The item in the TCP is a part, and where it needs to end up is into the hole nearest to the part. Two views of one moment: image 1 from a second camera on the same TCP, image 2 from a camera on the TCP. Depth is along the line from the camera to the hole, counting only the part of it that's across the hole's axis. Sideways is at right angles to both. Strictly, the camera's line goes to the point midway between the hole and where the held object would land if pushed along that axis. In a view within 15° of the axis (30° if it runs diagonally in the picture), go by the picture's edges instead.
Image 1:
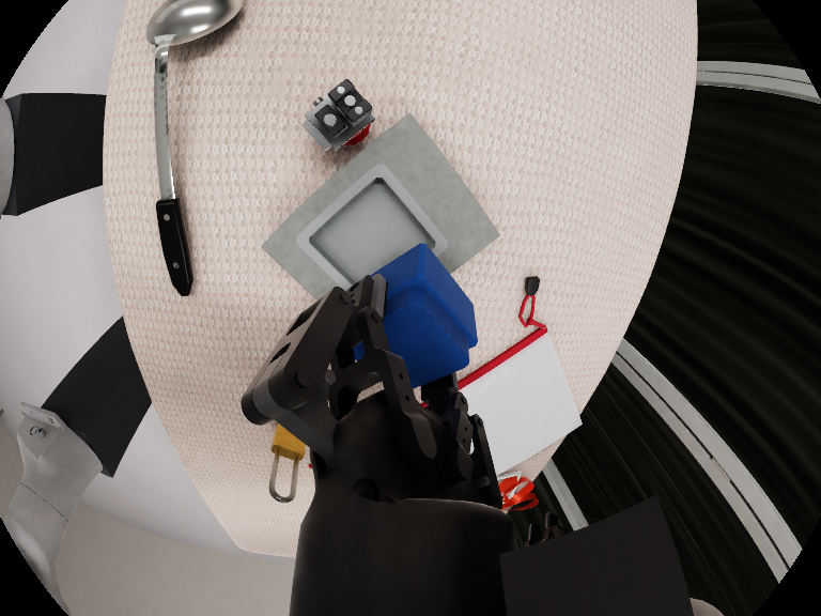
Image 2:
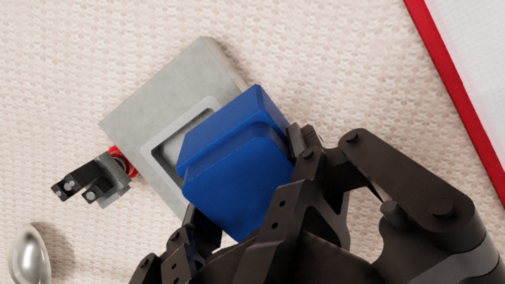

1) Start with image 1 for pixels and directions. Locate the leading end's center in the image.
[412, 296]

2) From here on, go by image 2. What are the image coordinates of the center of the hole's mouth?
[205, 163]

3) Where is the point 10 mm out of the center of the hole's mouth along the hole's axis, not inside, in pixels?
[201, 168]

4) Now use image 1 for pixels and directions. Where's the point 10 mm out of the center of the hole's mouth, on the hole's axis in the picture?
[373, 245]

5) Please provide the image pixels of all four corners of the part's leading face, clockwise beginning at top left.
[349, 288], [423, 240], [475, 305], [403, 341]

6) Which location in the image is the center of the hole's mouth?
[373, 241]

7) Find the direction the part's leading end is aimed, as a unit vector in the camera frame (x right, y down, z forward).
[0.08, -0.62, 0.78]

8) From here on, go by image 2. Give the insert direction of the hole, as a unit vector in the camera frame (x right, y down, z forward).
[0.13, -0.31, 0.94]

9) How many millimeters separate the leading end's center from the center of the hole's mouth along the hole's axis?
16.6 mm

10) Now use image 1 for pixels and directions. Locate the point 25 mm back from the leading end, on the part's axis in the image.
[409, 321]

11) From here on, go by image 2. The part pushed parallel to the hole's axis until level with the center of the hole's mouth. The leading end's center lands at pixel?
[251, 135]

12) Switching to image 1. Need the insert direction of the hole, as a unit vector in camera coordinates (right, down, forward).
[-0.14, -0.47, 0.87]

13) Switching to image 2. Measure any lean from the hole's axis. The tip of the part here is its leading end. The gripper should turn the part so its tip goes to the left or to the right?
So the tip goes to the right.

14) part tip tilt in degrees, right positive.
-15

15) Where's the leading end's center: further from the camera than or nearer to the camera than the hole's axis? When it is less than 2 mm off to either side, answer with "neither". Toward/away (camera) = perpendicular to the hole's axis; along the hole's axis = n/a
Nearer

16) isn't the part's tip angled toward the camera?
yes

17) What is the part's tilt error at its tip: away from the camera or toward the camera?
The tip is off by 6° toward the camera.

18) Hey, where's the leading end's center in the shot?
[248, 143]

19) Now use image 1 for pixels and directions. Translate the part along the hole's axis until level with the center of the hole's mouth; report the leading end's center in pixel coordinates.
[409, 286]

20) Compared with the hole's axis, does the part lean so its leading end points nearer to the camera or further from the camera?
Nearer

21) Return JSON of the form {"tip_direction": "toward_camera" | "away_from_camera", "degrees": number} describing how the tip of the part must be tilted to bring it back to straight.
{"tip_direction": "away_from_camera", "degrees": 8}
